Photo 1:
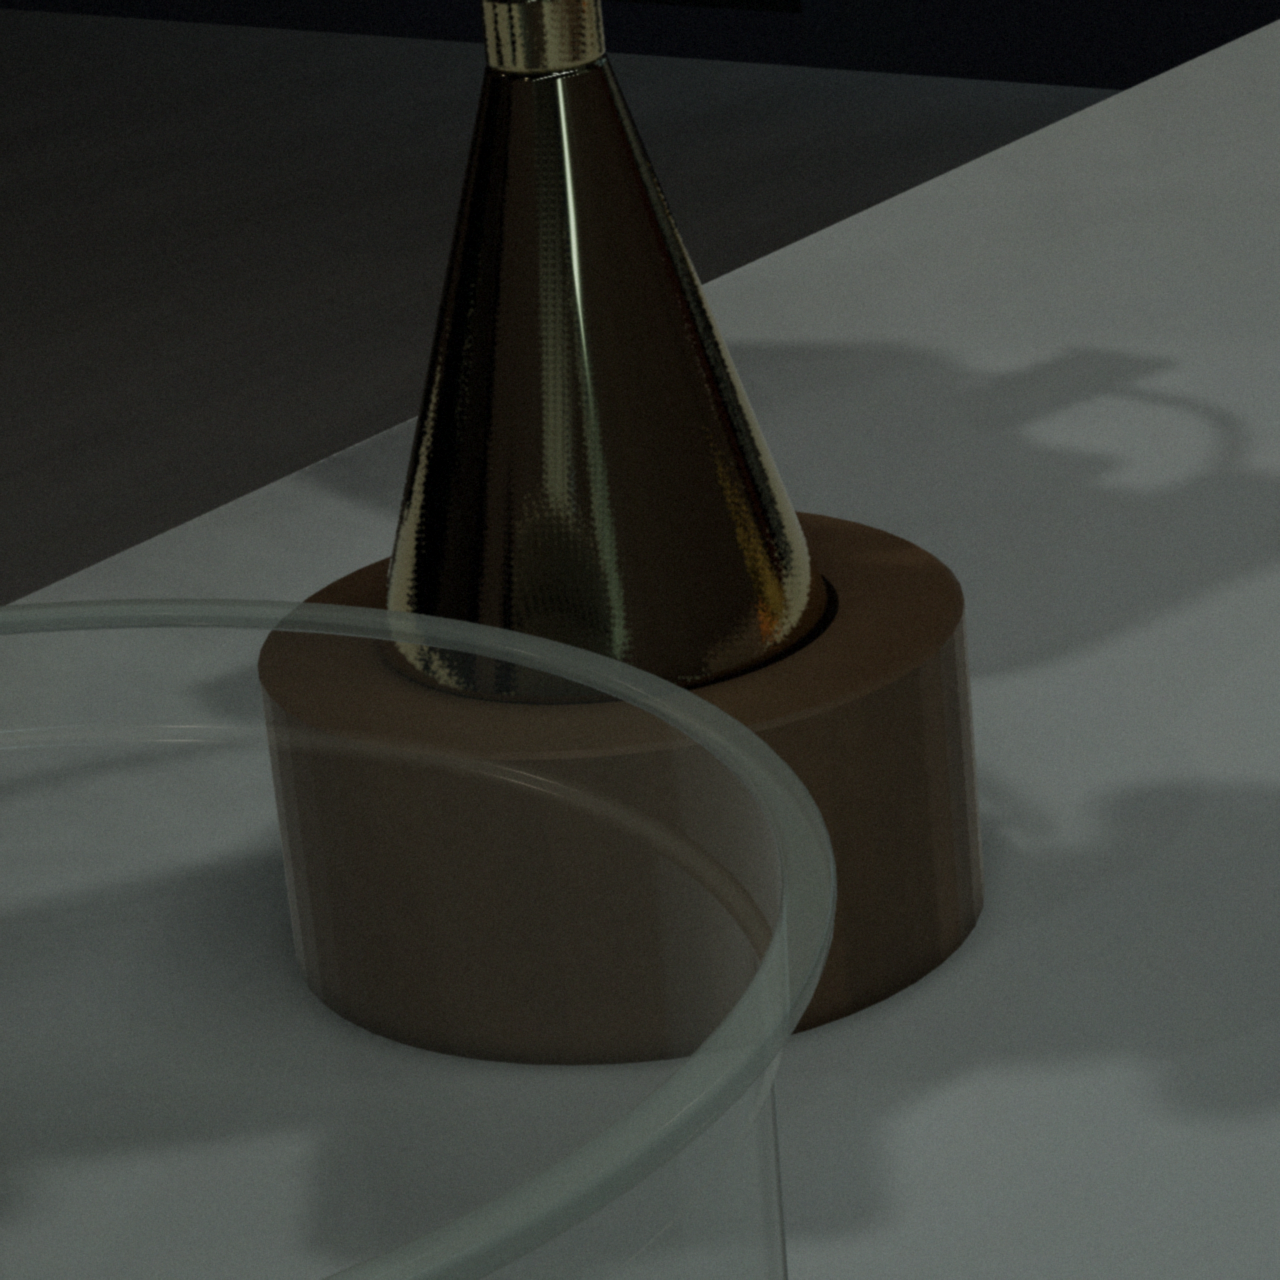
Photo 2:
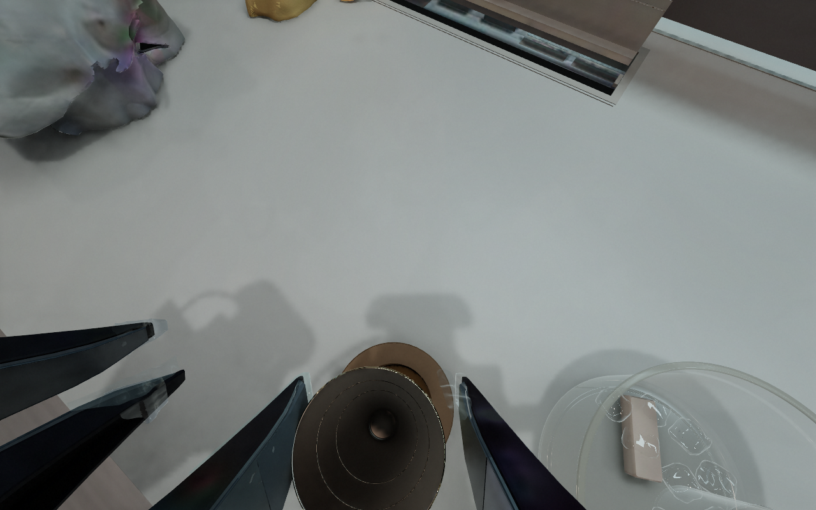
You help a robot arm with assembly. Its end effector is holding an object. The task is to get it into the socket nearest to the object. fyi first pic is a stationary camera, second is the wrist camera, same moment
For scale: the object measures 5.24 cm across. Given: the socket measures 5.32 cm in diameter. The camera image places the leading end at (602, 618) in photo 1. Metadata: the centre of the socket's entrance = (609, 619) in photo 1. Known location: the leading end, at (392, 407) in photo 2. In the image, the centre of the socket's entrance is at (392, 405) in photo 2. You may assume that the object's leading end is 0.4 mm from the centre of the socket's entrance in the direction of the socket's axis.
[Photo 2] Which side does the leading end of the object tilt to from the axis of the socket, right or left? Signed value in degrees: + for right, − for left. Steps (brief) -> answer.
Leading end at (392, 407)
50 mm back along its center line: (387, 416)
If it were straight, that would be at (386, 416)
The difference has a component of 1.0 px right
At about 1.95 px/mm, that's 1.0 / 1.95 = 0.5 mm
Its rear end leans asin(0.5 / 50) = 1° that way, so its leading end points left
=> -1
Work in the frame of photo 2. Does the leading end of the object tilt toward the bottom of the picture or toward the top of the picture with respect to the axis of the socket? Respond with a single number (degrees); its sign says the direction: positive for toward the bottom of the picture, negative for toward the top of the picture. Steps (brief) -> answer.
Leading end at (392, 407)
50 mm back along its center line: (387, 416)
If it were straight, that would be at (386, 416)
The difference has a component of 0.4 px toward the top of the picture
At about 2.2 px/mm, that's 0.4 / 2.2 = 0.2 mm
Its rear end leans asin(0.2 / 50) = 0° that way
=> 0
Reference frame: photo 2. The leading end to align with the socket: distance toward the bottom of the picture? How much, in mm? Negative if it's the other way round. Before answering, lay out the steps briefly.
Leading end at (392, 407), socket at (392, 405)
Gap along the axis ≈ 0.4 mm
Pushed straight in, it lands at (392, 407)
Its miss has a component of 1.4 px toward the bottom of the picture
Scale that way ≈ 1.67 px/mm
Offset = 1.4 / 1.67 = 0.8 mm
=> -0.8
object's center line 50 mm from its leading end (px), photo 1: (560, 200)
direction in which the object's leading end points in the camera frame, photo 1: [0.09, 0.93, 0.36]
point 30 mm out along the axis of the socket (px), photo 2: (388, 410)
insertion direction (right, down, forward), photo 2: [0.02, 0.37, 0.93]
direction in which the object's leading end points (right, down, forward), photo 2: [0.01, 0.37, 0.93]
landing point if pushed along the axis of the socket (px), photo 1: (602, 621)
